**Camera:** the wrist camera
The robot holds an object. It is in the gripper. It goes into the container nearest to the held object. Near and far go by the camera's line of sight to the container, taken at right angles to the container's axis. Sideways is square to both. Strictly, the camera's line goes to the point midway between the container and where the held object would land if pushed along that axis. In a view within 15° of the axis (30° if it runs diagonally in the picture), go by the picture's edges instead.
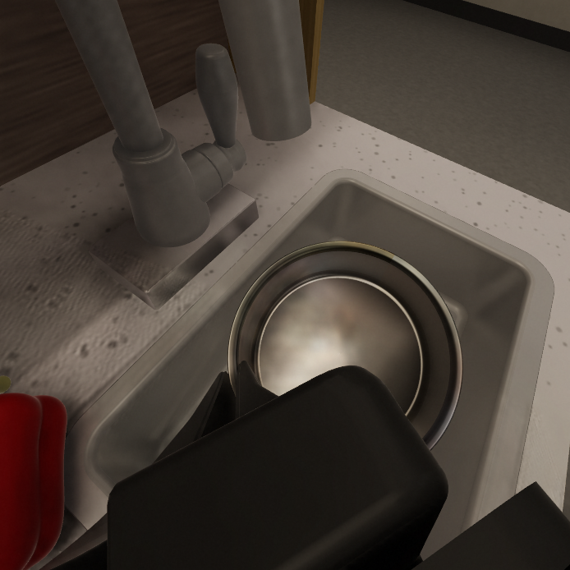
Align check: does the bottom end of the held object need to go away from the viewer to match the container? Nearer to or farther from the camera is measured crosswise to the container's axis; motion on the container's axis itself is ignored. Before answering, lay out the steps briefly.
Bottom at (339, 353), container at (358, 340)
Gap along the axis ≈ 16.6 mm
Pushed straight in, it lands at (335, 363)
Its miss has a component of 31.8 px toward the viewer
Scale that way ≈ 1.72 px/mm
Offset = 31.8 / 1.72 = 18.5 mm
Answer: Yes

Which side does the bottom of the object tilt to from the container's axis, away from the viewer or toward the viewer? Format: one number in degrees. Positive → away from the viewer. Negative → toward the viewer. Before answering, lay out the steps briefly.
If it were straight, the object would be seen about 21° from end-on
It's seen about 8° from end-on
Its tail end leans 21 - 8 = 13° toward the viewer, so its bottom points away from the viewer
Answer: 13

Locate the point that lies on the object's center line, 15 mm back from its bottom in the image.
(341, 349)

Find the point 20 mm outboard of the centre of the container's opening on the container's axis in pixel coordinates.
(366, 326)

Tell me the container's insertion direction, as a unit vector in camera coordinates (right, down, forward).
[-0.09, 0.58, 0.81]

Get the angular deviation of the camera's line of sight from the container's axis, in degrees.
24

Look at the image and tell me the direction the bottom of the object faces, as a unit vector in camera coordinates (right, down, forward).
[0.00, 0.41, 0.91]

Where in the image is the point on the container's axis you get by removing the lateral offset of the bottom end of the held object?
(364, 329)
